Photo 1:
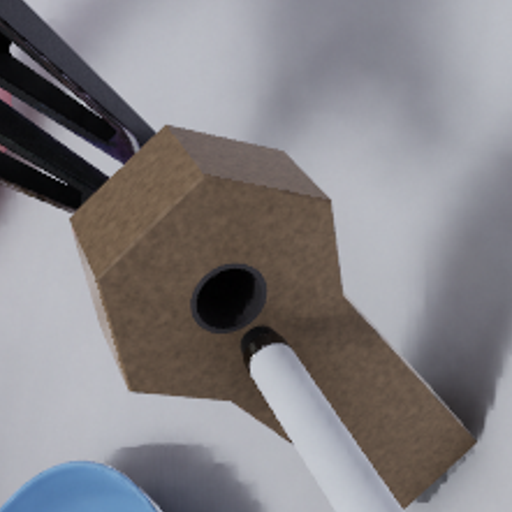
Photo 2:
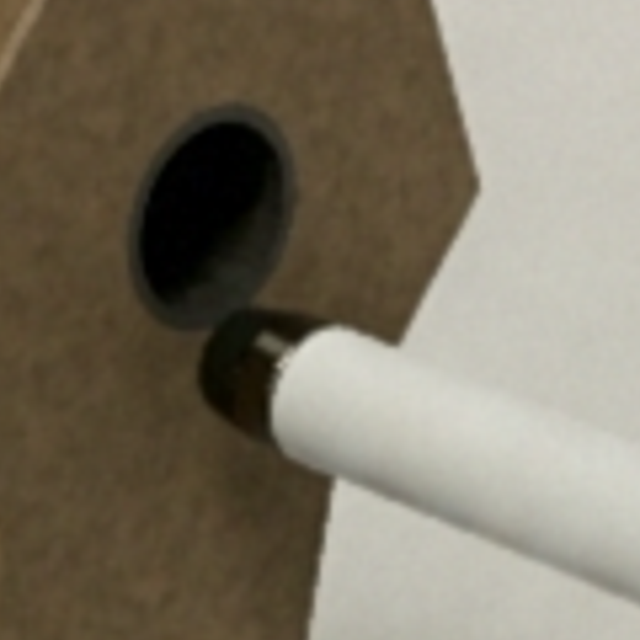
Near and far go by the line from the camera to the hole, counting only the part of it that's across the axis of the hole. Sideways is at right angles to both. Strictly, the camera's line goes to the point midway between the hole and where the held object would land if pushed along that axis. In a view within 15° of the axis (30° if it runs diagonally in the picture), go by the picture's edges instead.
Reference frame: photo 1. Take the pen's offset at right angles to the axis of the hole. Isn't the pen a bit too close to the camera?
No
